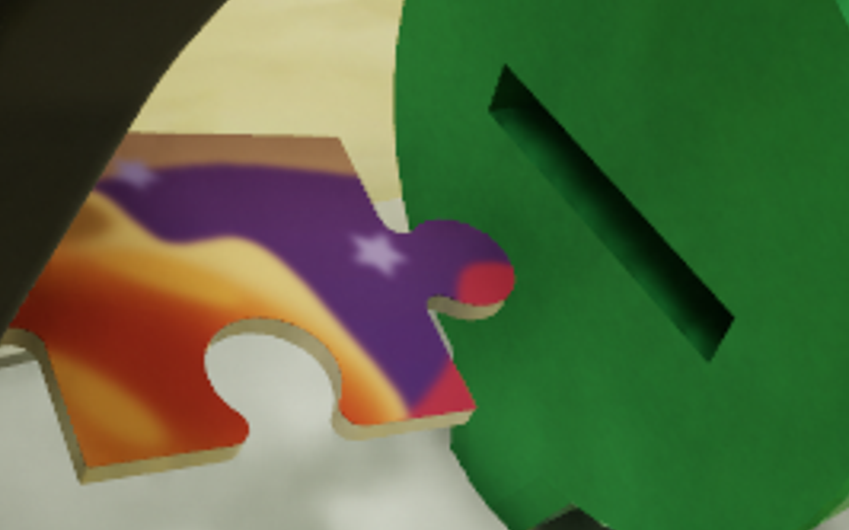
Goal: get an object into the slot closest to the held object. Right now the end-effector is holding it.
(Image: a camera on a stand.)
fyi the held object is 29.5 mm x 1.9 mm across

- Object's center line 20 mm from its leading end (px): [294, 278]
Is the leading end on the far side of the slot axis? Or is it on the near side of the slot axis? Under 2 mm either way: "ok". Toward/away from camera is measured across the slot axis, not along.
Far side
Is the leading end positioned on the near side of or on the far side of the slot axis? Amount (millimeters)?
7.4 mm to the far side
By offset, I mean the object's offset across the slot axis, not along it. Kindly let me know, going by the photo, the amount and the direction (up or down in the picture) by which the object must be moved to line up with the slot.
Up, 2.5 mm
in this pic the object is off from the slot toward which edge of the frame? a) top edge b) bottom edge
b
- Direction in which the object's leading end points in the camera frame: [0.72, -0.06, 0.69]
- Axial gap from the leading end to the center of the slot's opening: 6.6 mm
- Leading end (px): [504, 265]
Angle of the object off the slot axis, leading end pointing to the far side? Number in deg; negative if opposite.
+2
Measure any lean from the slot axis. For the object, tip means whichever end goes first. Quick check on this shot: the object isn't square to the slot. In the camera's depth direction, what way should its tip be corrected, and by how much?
Toward the camera, 2°
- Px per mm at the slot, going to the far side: 7.2
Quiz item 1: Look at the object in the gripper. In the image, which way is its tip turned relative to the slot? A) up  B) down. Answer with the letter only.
B
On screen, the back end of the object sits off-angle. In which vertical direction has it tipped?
Up
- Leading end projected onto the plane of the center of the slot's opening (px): [561, 248]
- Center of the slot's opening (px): [602, 207]
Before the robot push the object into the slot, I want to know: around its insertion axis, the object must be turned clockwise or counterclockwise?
Counterclockwise
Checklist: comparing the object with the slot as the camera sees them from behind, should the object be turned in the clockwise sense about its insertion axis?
No
